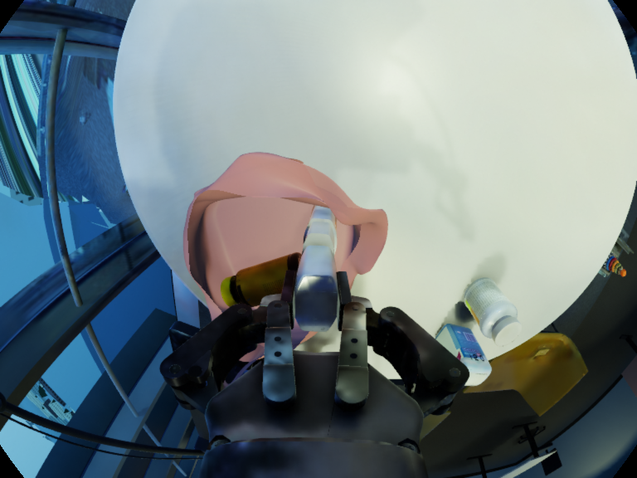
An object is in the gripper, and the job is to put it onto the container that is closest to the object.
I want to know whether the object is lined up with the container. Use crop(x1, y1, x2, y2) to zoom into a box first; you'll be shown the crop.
crop(270, 200, 380, 310)
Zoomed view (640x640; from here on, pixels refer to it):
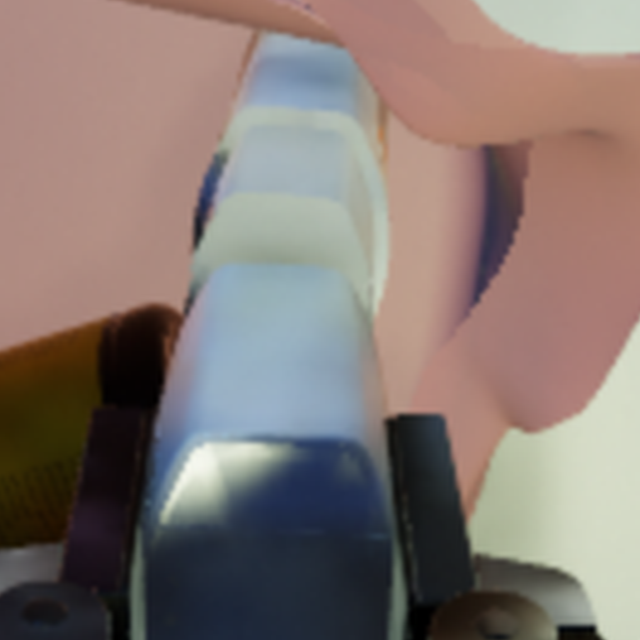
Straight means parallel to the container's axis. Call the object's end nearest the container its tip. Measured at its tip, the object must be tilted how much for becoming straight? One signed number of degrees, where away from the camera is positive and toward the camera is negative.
-2°
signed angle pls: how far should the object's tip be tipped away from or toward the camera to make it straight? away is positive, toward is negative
-2°
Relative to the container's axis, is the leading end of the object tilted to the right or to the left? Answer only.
Left
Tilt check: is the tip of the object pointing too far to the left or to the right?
left
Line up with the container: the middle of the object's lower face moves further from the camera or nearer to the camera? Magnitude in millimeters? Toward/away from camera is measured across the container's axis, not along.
Nearer, 10.5 mm
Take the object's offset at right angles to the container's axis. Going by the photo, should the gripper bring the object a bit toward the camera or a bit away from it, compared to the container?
A bit toward the camera, 10.5 mm.
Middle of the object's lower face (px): [273, 418]
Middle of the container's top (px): [277, 333]
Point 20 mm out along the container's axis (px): [265, 407]
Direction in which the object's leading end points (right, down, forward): [0.01, -0.37, 0.93]
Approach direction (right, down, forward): [0.07, -0.39, 0.92]
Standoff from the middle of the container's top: 4.4 mm
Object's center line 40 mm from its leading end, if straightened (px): [246, 596]
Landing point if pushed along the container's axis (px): [275, 401]
